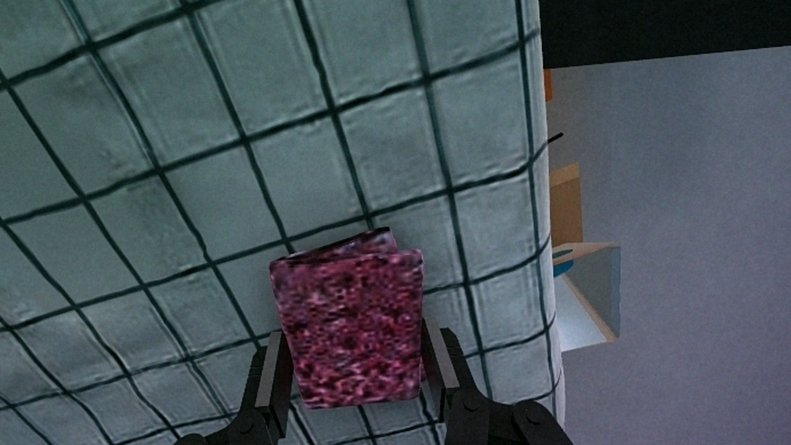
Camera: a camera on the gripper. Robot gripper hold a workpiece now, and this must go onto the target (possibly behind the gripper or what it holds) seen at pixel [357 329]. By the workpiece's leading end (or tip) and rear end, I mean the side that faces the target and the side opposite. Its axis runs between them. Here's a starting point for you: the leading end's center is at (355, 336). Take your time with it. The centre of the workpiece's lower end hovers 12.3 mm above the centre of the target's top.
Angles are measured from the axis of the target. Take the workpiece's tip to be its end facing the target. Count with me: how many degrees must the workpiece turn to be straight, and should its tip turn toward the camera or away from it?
8 degrees, away from the camera.

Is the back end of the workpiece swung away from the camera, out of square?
Yes

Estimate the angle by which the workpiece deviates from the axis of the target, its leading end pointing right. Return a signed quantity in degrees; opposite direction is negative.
-1

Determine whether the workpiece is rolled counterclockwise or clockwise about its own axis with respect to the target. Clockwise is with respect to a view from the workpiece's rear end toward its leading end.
clockwise

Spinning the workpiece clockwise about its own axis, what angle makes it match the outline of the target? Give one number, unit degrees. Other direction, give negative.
-12

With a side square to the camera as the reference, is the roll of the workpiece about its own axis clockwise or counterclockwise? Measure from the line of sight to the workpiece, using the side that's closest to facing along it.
counterclockwise

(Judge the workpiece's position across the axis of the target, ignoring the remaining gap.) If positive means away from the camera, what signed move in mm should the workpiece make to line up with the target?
+6.2 mm

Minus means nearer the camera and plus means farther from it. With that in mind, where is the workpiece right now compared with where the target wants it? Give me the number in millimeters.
-6.2 mm

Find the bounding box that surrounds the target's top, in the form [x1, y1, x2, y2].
[263, 228, 436, 407]

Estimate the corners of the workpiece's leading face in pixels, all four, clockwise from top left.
(267, 260), (422, 244), (419, 391), (305, 402)

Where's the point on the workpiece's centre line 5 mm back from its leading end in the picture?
(355, 344)

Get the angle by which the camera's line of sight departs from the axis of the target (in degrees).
39 degrees

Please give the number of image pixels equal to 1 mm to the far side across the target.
1.6

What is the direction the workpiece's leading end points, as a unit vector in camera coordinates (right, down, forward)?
[-0.05, -0.52, 0.85]

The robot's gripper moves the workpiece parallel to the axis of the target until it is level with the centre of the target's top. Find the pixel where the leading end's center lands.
(354, 319)

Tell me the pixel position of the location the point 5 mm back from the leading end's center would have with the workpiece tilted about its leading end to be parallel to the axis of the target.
(355, 343)
